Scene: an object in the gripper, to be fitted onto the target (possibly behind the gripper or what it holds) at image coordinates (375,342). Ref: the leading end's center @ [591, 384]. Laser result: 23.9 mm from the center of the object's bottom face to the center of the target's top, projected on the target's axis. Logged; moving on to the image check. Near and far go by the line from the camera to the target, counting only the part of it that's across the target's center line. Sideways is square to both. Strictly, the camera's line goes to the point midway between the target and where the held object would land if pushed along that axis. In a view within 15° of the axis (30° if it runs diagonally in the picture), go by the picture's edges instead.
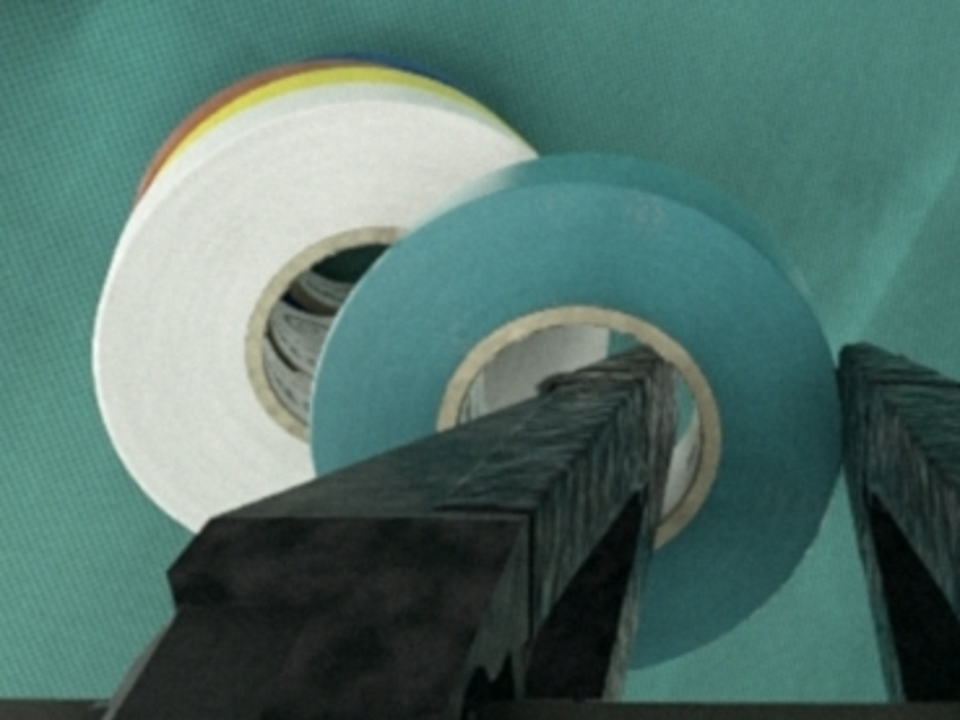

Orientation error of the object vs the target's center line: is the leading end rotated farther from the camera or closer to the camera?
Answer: Farther

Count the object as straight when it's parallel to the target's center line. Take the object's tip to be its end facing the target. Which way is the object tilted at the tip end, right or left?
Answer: Right

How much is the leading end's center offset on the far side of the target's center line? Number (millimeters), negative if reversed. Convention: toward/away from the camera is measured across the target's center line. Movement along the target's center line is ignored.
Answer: +13
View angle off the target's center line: 21 degrees
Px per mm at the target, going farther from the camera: 6.0
